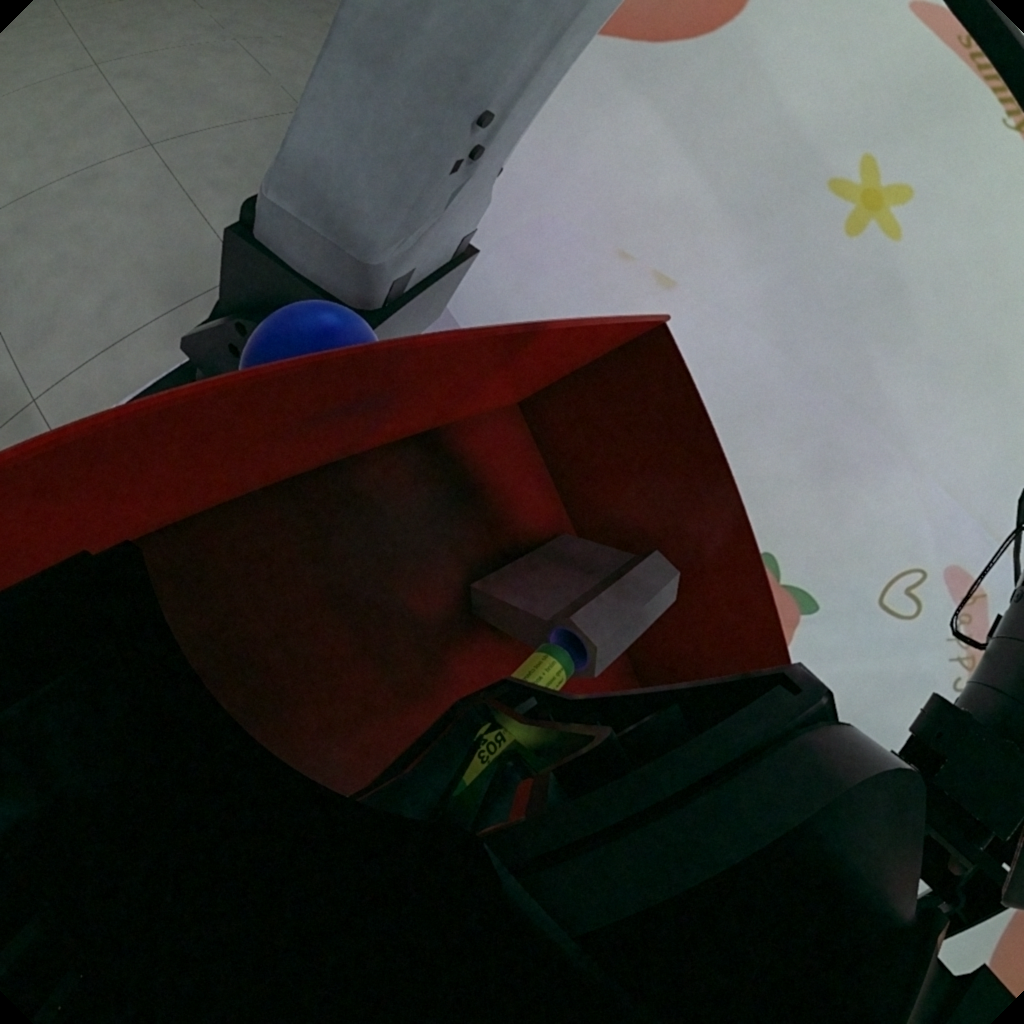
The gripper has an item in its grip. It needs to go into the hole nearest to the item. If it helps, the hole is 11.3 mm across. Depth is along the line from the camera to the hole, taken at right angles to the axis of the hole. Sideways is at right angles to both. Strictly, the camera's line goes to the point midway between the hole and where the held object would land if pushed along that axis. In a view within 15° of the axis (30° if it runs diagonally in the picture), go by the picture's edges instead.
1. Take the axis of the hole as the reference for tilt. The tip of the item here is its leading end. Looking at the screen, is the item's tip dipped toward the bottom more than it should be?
No
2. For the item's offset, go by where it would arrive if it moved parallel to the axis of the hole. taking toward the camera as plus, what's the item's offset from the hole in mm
-1.8 mm
